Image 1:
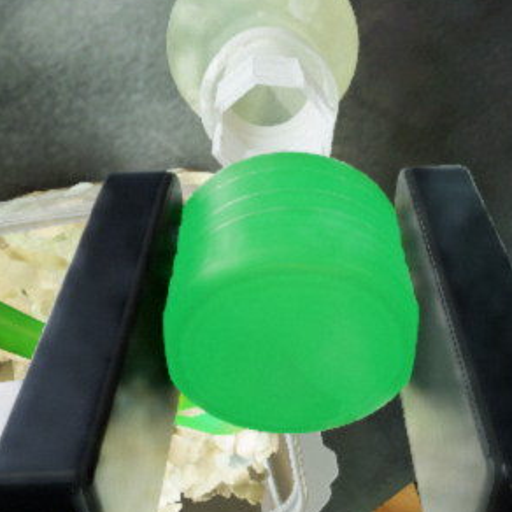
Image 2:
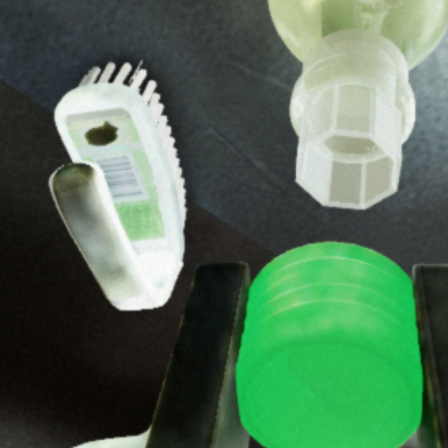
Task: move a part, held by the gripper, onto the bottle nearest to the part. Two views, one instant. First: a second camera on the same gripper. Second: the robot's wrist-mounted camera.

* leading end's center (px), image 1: (287,239)
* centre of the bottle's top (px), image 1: (272,135)
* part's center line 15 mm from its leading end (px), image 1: (291,334)
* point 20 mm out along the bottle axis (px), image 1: (278,186)
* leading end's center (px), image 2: (334,304)
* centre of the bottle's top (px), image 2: (348,170)
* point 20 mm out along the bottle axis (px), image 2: (341,254)
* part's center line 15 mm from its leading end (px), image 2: (329,387)
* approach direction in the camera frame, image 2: [0.06, -0.58, 0.81]
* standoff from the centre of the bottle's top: 31.2 mm
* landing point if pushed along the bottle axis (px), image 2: (345,163)
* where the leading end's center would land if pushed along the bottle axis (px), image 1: (275,145)

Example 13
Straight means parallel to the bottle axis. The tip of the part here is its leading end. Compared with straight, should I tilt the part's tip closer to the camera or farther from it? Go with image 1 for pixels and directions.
Farther from the camera.

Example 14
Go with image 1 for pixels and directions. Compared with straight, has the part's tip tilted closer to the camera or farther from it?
Closer to the camera.

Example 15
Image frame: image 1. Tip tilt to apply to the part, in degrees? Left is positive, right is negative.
+3°

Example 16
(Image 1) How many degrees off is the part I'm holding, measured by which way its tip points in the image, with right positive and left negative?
3°

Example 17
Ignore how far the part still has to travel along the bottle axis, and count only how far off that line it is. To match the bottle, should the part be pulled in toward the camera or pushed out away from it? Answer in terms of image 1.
Pulled in

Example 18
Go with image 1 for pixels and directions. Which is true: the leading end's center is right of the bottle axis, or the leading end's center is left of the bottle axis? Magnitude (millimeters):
right, 0.3 mm
